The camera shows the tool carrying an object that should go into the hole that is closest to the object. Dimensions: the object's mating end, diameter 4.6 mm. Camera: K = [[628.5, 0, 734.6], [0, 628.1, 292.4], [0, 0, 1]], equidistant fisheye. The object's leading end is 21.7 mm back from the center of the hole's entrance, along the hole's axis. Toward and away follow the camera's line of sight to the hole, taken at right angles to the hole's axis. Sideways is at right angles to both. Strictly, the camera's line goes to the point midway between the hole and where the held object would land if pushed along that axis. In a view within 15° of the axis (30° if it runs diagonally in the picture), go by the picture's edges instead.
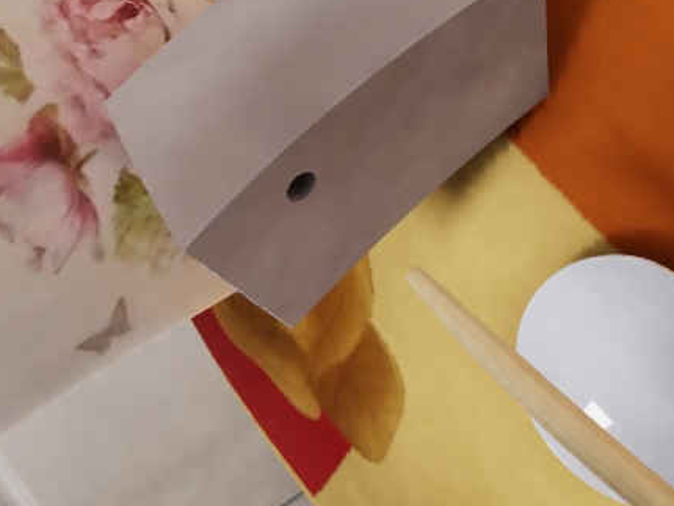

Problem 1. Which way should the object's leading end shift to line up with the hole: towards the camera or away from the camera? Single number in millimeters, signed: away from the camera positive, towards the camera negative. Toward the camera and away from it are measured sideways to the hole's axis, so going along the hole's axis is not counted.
-2.4
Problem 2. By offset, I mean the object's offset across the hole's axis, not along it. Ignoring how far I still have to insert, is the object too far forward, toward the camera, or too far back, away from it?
It's too far back.
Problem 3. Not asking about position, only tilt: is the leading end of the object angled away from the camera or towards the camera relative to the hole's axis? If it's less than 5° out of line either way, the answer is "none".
none
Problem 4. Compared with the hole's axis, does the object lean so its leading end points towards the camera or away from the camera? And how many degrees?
0°
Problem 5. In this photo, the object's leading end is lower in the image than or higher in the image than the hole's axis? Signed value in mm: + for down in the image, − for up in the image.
-3.7
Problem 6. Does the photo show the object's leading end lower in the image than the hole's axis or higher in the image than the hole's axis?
Higher
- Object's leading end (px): [411, 271]
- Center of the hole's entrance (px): [301, 187]
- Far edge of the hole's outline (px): [308, 194]
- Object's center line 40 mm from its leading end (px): [631, 479]
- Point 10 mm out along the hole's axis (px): [337, 230]
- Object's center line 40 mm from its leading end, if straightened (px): [630, 479]
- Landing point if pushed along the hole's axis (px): [325, 176]
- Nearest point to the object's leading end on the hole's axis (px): [386, 285]
